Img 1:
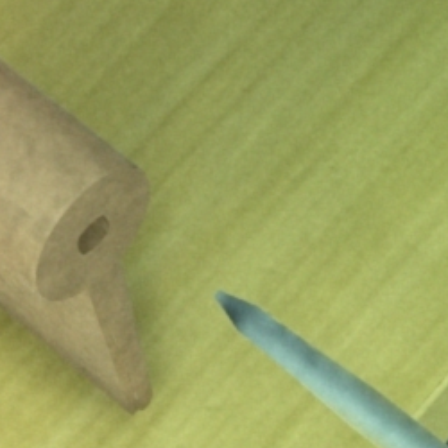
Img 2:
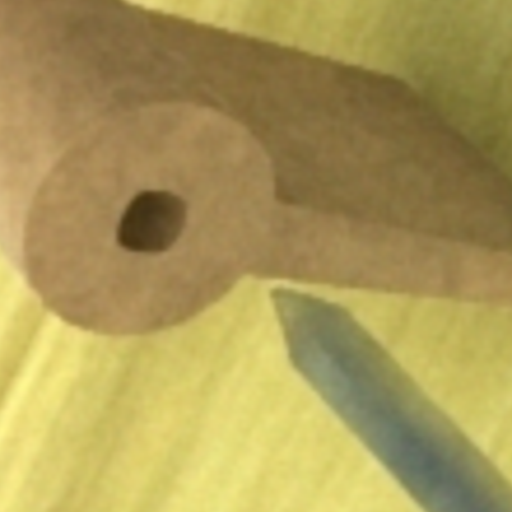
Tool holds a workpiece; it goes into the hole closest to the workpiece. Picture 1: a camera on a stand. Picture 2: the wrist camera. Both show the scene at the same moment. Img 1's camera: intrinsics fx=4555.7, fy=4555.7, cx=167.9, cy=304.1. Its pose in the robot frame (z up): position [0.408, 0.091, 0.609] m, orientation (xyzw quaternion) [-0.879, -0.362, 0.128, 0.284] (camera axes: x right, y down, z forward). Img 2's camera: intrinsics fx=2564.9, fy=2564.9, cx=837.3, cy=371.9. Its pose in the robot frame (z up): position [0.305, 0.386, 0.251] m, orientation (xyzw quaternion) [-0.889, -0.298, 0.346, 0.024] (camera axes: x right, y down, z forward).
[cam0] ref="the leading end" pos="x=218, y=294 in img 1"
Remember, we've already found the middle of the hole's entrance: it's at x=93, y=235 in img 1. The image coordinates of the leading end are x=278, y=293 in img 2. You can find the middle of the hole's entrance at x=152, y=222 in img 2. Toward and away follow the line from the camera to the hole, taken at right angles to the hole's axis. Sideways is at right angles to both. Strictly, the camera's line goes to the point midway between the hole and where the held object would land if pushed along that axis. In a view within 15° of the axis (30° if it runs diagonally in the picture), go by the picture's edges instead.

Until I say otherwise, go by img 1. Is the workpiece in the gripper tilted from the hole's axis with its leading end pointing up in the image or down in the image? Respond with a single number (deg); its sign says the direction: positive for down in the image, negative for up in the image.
0
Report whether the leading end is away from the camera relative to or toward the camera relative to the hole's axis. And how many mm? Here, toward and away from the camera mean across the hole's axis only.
1.2 mm away
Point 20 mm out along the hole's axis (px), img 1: x=201, y=321
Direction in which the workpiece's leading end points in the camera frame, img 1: [-0.71, -0.56, 0.42]
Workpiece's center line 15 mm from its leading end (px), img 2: x=375, y=397
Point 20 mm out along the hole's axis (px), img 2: x=264, y=350
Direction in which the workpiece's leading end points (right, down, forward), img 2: [-0.59, -0.51, 0.63]
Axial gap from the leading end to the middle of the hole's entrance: 18.9 mm
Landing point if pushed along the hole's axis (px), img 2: x=171, y=175
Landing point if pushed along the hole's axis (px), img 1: x=116, y=213
